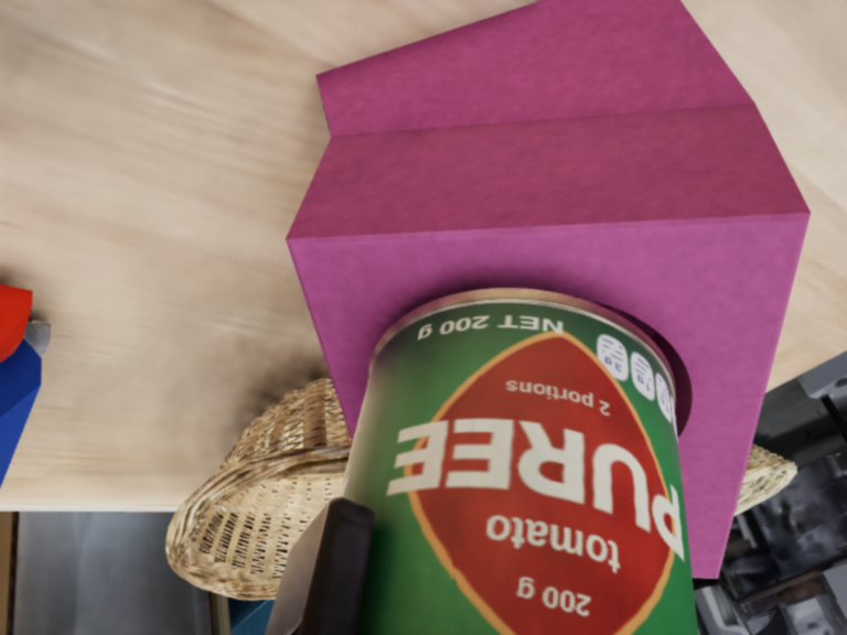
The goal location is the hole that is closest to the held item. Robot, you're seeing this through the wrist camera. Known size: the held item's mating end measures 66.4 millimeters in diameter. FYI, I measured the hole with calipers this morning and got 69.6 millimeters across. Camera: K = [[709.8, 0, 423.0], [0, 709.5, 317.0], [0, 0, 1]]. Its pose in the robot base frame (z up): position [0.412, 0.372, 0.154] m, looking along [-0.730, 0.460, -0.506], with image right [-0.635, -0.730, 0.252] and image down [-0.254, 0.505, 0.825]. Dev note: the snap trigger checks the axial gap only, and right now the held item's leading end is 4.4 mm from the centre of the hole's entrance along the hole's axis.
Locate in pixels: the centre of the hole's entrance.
(535,407)
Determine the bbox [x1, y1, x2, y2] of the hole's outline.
[389, 293, 691, 494]
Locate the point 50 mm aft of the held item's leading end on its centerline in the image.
(499,622)
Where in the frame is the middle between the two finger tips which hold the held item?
(516,557)
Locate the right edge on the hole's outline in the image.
(690,412)
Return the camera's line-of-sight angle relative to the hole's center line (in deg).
49°
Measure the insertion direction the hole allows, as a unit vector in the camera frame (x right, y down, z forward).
[0.12, -0.67, 0.74]
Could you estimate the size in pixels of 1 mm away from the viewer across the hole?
2.8
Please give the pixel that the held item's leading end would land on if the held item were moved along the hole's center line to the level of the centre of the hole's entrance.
(517,379)
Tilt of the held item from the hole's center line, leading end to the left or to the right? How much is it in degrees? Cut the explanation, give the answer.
right, 2°
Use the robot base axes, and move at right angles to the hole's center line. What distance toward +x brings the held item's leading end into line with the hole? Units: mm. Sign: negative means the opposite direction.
-9.1
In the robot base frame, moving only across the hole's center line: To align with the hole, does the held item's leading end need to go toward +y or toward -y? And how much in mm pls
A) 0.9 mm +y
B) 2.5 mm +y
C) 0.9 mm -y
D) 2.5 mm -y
B
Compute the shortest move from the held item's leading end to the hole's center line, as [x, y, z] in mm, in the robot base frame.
[-9.1, 2.5, 4.3]
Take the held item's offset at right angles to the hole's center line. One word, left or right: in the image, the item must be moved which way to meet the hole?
right
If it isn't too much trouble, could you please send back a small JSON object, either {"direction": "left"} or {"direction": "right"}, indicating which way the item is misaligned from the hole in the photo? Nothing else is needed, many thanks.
{"direction": "left"}
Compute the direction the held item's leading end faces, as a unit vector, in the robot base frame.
[-0.40, -0.17, -0.90]
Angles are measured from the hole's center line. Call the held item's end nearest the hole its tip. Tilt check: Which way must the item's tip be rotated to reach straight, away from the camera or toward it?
The tip must be rotated 5° away from the camera.
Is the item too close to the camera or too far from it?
Too close
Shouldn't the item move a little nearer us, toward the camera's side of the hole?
No
